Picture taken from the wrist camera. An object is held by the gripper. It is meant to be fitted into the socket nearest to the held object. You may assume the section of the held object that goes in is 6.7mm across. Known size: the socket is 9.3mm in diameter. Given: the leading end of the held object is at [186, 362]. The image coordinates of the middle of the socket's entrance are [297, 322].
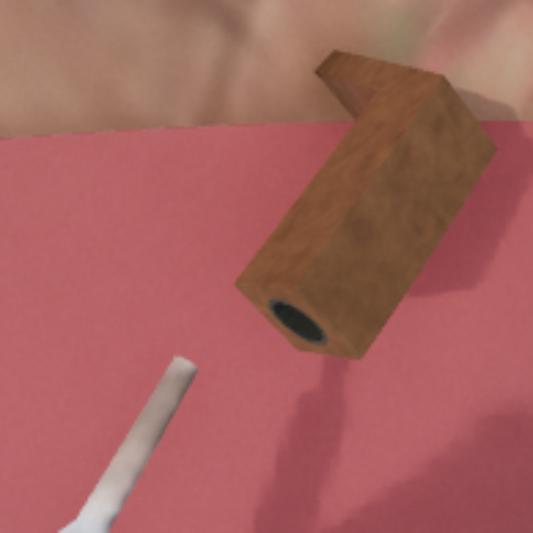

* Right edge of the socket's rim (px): [321, 340]
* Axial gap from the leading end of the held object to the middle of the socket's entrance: 15.4 mm
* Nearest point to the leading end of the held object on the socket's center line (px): [239, 402]
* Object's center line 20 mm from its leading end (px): [119, 480]
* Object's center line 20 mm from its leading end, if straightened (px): [103, 469]

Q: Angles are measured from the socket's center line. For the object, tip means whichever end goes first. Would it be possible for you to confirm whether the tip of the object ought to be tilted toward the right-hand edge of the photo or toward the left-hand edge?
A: It ought to be tilted toward the right-hand edge.

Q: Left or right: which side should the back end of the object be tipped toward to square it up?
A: Left

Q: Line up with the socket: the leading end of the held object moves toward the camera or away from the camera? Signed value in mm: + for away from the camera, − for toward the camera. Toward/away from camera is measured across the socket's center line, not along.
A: 0.0
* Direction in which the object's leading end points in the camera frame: [0.50, -0.84, 0.19]
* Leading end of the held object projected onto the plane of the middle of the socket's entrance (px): [246, 284]
